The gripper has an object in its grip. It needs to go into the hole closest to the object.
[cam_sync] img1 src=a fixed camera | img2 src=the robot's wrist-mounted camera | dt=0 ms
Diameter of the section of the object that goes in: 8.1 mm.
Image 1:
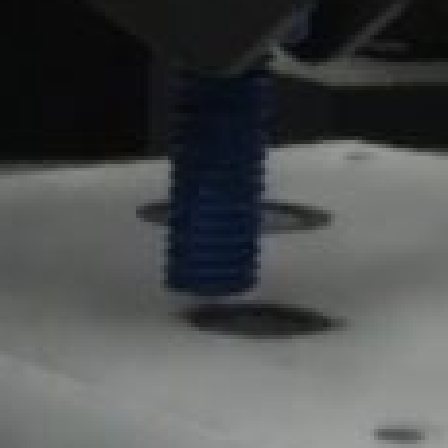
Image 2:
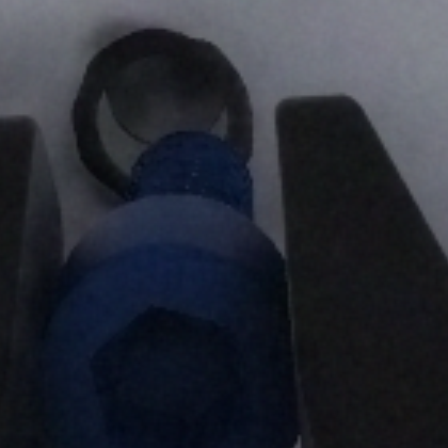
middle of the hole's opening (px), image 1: (258, 319)
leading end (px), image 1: (210, 286)
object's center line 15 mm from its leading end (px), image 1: (221, 102)
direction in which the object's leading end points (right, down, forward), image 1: [-0.04, 0.92, 0.38]
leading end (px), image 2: (190, 192)
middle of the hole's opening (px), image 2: (161, 122)
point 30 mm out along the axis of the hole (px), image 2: (138, 304)
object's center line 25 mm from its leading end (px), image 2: (172, 358)
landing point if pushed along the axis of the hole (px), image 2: (191, 179)
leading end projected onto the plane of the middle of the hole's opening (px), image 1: (208, 315)
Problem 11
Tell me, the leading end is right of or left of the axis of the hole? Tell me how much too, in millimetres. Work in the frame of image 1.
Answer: left, 4.2 mm
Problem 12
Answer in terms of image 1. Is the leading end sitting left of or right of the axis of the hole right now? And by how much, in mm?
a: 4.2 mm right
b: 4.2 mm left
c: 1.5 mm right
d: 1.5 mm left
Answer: b
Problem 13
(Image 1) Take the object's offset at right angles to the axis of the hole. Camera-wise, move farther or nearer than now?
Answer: Nearer
